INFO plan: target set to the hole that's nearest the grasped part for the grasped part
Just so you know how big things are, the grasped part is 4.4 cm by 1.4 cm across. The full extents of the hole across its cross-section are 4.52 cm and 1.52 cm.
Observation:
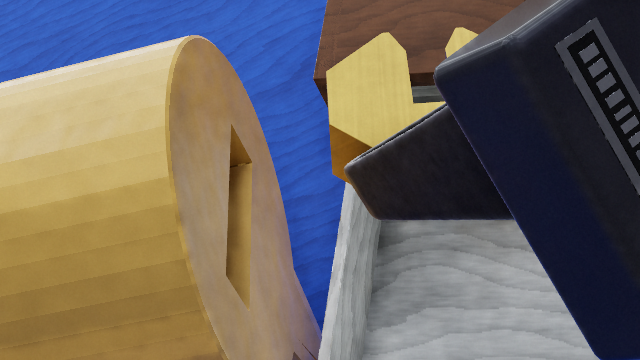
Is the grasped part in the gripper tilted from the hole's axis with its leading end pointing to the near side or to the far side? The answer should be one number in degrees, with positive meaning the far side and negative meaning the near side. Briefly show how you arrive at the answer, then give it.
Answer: If it were straight, the grasped part would be seen about 79° from end-on
It's seen about 90° from end-on
Its tail end leans 90 - 79 = 11° to the far side, so its leading end points to the near side
Answer: -11
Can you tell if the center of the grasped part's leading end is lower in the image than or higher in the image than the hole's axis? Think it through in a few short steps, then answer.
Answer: Leading end at (329, 122), hole at (239, 214)
Gap along the axis ≈ 29.6 mm
Pushed straight in, it lands at (199, 151)
Its miss has a component of 69.9 px toward the top of the picture
Scale that way ≈ 4.41 px/mm
Offset = 69.9 / 4.41 = 15.9 mm
Answer: higher
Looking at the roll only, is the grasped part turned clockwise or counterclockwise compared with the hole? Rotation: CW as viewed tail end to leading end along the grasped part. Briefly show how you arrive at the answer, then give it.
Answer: Across its leading end, its midline runs from (327, 96) to (330, 147)
Matched to the hole, that would run from (327, 99) to (330, 144)
So it's rolled about 8° clockwise
Answer: clockwise
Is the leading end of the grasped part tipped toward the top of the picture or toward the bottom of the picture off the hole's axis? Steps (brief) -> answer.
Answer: Leading end at (329, 122)
10 mm back along its center line: (375, 119)
If it were straight, that would be at (374, 112)
The difference has a component of 7.0 px toward the bottom of the picture
At about 4.71 px/mm, that's 7.0 / 4.71 = 1.5 mm
Its tail end leans asin(1.5 / 10) = 9° that way, so its leading end points toward the top of the picture
Answer: up
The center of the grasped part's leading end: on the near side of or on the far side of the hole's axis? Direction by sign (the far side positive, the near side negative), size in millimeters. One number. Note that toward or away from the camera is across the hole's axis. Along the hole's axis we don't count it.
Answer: -20.0
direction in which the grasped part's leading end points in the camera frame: [-1.00, 0.07, 0.02]
